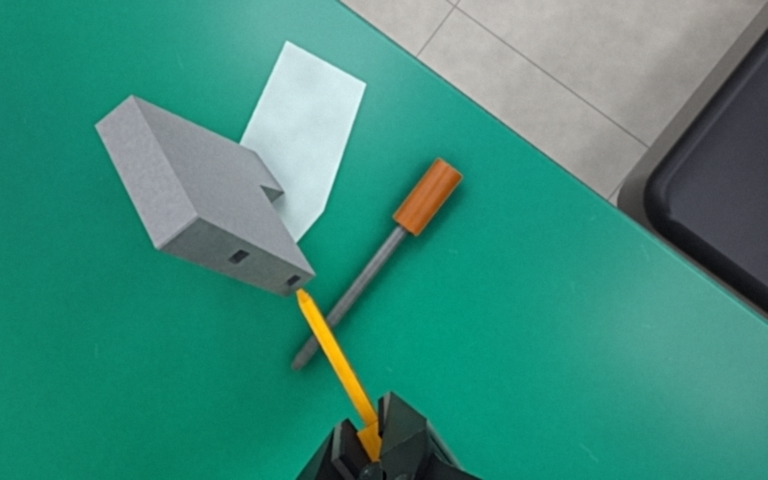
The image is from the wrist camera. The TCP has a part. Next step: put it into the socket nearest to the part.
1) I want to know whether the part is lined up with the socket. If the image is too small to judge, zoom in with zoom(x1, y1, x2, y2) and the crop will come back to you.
zoom(260, 250, 380, 370)
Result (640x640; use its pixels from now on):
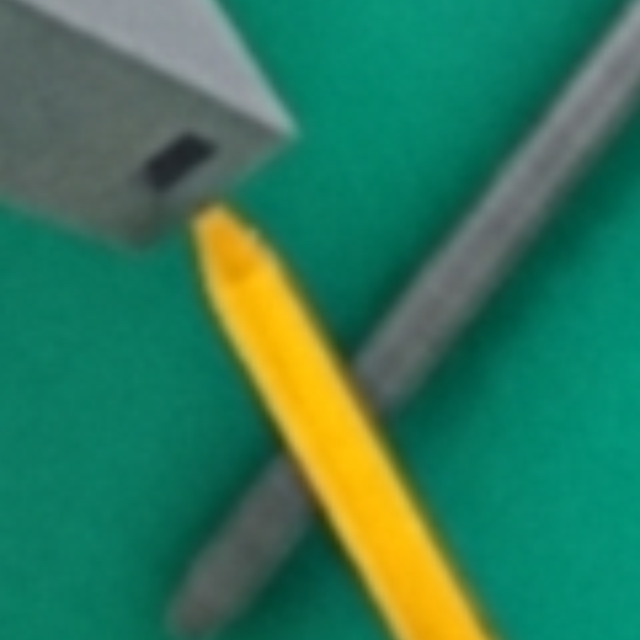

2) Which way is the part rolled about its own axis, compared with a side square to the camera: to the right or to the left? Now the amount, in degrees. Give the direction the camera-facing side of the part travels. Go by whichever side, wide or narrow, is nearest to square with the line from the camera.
Hard to tell from this view: probably between 23 degrees left and 11 degrees right. A closer look or another angle would help.

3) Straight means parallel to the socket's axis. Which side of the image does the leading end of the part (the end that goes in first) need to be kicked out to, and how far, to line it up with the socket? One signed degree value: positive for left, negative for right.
2°

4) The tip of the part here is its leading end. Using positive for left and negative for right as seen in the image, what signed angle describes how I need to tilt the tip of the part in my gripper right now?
2°

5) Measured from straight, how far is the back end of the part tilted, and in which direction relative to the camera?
6°, away from the camera

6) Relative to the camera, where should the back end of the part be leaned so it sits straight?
Toward the camera

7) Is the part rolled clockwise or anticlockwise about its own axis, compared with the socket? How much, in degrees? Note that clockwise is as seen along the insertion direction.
Unclear from this view: probably between 33 degrees clockwise and 1 degree anticlockwise. A closer look or another angle would help.

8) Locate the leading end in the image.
(210, 214)

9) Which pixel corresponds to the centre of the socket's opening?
(172, 164)

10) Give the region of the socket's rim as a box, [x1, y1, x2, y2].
[121, 131, 222, 197]

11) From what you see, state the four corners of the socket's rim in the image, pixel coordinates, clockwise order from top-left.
(121, 181), (186, 131), (222, 148), (159, 197)

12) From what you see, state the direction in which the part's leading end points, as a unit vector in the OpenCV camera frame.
[-0.51, -0.80, 0.31]

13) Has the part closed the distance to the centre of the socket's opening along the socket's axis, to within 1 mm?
no

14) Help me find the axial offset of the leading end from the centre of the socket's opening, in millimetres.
4.7

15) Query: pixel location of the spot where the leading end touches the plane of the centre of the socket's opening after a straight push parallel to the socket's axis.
(178, 160)

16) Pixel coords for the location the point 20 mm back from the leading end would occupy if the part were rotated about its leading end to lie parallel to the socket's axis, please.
(353, 451)
